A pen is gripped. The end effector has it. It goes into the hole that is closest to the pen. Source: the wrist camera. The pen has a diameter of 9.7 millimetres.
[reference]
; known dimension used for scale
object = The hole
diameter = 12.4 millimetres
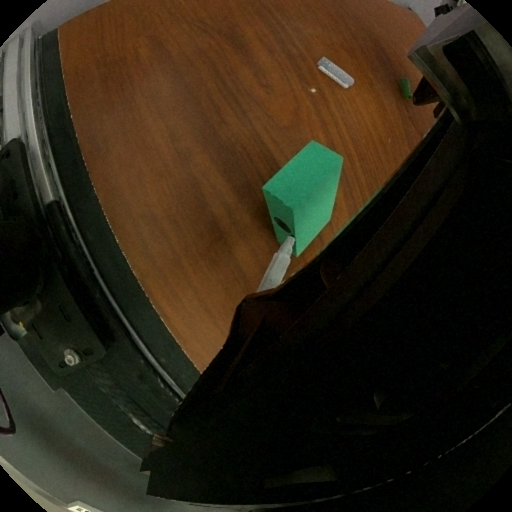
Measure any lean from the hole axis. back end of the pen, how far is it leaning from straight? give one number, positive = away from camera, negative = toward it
-12°
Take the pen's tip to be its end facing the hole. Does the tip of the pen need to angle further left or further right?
Further right
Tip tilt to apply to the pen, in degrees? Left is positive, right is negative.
-16°
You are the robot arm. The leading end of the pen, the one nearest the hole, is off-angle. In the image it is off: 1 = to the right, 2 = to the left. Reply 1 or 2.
2
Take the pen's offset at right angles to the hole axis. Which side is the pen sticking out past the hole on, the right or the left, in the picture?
right
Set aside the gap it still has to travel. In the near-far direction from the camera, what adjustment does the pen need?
Move it farther from the camera.
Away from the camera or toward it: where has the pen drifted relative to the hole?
Toward it
